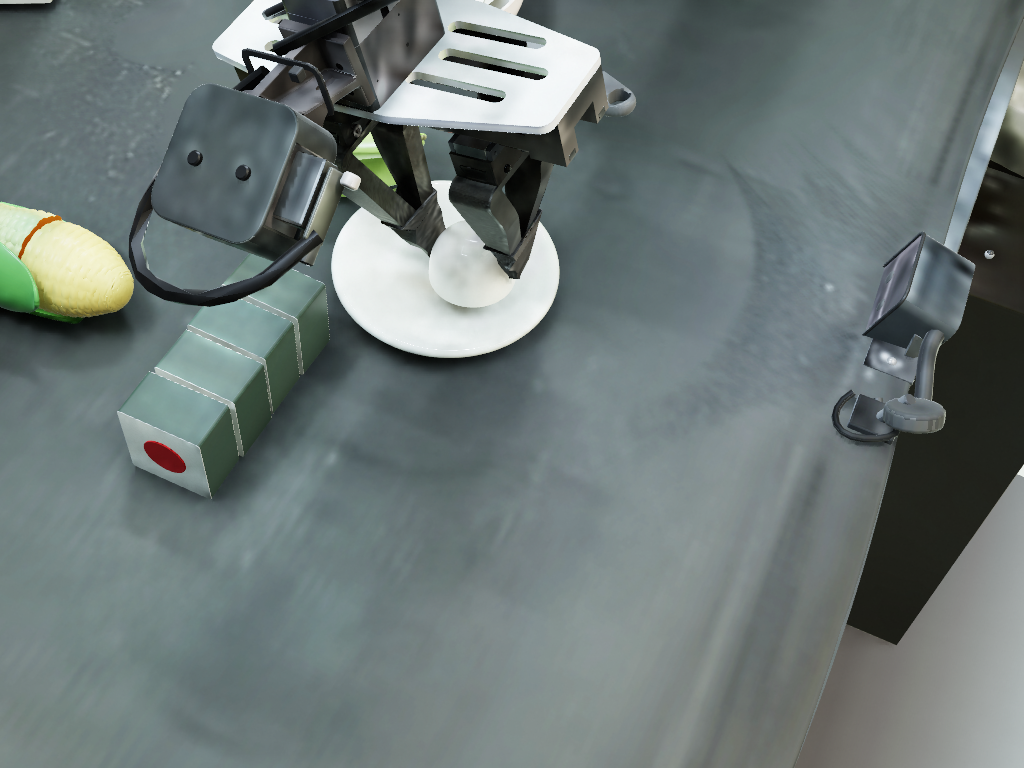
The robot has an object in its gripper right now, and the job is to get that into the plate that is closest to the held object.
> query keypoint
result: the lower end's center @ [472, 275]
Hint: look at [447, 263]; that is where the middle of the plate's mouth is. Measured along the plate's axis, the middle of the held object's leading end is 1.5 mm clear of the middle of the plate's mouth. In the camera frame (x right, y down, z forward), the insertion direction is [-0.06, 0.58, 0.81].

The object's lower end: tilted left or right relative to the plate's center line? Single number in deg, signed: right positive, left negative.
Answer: 1
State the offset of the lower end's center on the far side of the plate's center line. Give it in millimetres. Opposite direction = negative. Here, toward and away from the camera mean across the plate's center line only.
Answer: -7
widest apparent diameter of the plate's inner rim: 202 px
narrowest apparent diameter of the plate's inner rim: 155 px
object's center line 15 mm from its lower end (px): [473, 251]
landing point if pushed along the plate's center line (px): [472, 277]
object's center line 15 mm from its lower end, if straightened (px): [473, 252]
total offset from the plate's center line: 13 mm
